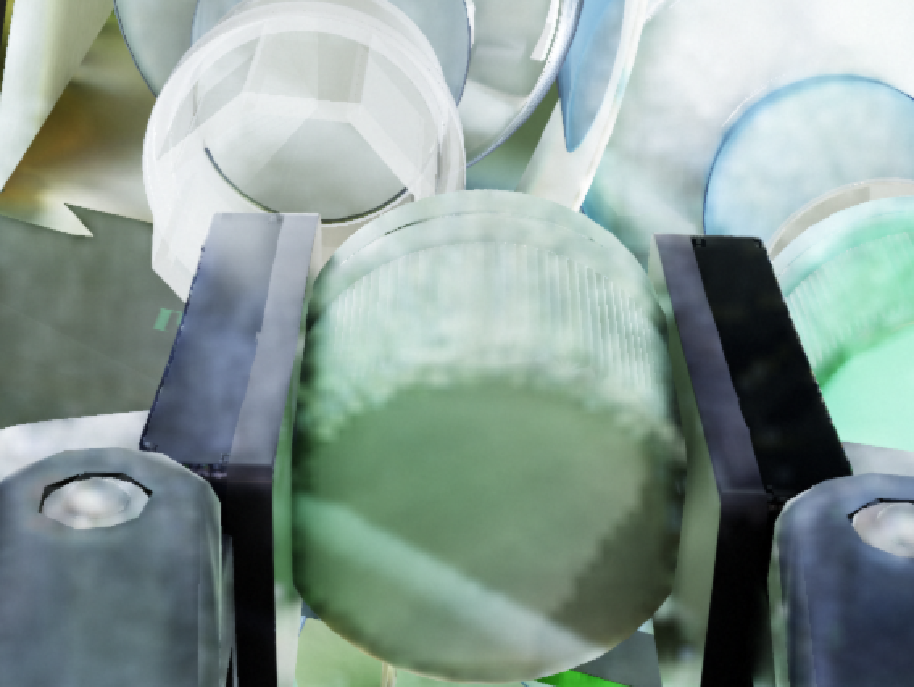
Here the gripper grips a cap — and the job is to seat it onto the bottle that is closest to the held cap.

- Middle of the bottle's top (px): [291, 229]
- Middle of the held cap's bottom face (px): [480, 353]
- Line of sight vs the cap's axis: 32°
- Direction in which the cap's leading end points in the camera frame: [0.03, -0.56, 0.83]
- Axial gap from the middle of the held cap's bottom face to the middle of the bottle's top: 6.9 mm
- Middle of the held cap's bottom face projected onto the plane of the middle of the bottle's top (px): [480, 309]

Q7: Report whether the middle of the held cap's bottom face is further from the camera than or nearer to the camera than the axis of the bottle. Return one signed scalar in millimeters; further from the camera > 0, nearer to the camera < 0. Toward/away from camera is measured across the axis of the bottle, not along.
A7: 4.7

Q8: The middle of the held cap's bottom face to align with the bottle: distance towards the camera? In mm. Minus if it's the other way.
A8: 4.7

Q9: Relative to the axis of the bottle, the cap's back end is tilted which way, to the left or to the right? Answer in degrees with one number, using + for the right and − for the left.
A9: 1

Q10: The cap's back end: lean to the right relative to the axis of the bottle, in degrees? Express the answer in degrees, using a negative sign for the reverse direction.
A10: 1

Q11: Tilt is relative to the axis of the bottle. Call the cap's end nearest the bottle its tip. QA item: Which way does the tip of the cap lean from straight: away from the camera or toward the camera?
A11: The tip leans 5° toward the camera.
